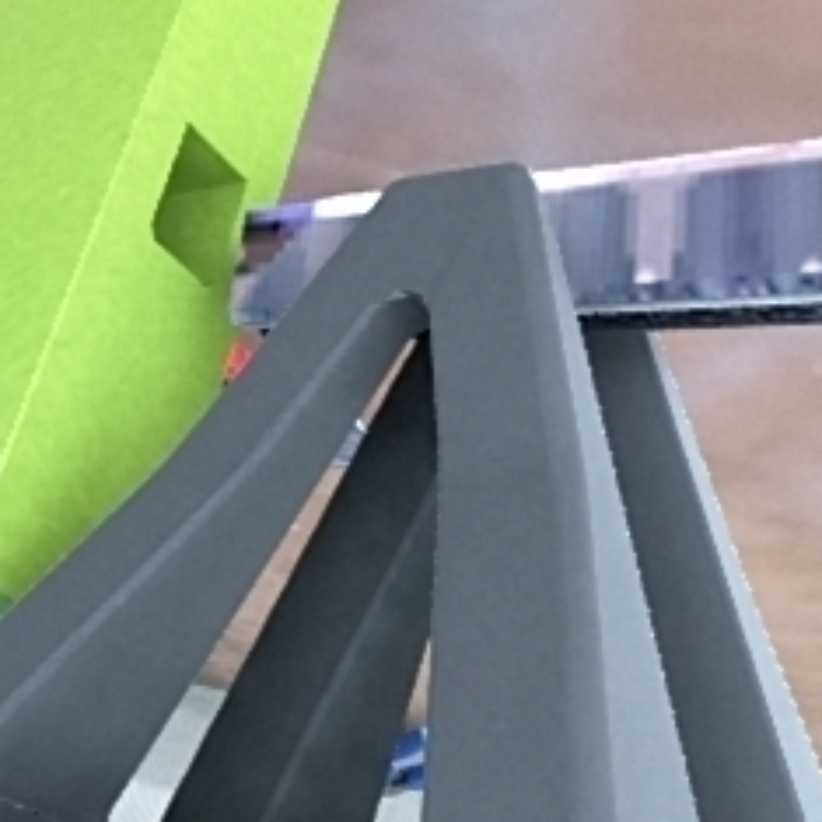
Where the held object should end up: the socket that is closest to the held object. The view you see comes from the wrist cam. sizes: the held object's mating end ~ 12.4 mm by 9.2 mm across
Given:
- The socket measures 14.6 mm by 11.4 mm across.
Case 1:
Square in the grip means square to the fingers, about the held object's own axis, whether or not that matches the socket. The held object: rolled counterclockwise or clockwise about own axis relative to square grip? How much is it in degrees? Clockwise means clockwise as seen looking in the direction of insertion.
counterclockwise, 10.2°
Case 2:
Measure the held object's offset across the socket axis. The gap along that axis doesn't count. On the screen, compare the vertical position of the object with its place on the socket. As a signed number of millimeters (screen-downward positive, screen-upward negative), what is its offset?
+8.6 mm
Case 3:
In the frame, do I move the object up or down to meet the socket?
up
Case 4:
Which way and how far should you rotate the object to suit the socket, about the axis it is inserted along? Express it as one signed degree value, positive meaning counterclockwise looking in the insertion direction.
-11.7°
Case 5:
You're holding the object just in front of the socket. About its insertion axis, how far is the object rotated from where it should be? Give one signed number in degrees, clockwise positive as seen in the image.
-11.7°
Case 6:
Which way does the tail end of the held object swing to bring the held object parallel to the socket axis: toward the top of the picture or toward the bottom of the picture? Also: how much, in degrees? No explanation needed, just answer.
up, 0.9°
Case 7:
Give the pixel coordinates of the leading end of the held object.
[264, 279]
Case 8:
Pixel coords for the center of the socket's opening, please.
[200, 206]
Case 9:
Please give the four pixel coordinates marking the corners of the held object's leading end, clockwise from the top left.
[245, 210], [299, 242], [283, 348], [226, 320]
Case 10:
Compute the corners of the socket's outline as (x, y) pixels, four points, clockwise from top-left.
[188, 120], [248, 181], [212, 292], [146, 233]
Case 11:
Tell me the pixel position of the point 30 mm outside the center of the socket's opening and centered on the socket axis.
[444, 162]
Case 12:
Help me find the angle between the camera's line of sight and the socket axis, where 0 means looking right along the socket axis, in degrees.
50.3°
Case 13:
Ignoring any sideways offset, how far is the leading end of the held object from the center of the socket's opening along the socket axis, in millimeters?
7.6 mm
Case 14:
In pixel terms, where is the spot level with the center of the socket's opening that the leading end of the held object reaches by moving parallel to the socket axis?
[207, 286]
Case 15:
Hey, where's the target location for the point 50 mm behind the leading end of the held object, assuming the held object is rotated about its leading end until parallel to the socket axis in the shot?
[757, 216]
